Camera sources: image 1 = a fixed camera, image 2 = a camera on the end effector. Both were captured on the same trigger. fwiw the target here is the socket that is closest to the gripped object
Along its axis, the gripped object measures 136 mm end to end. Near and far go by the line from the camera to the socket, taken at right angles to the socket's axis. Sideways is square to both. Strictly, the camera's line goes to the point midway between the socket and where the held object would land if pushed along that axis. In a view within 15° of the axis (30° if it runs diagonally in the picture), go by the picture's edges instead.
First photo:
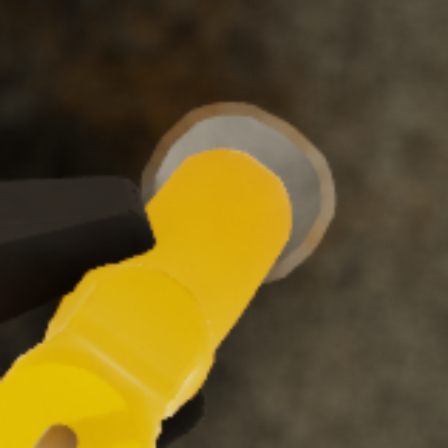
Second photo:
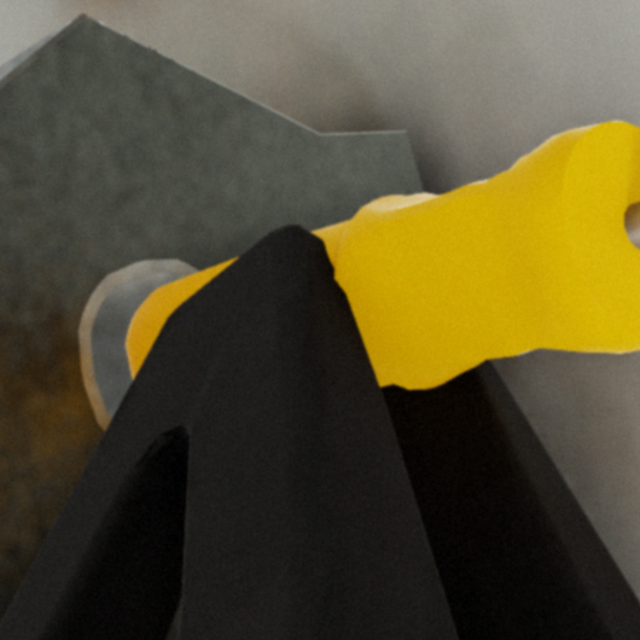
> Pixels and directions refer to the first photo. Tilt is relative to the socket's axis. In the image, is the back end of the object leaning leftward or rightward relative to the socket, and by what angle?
Leftward, 3.9°
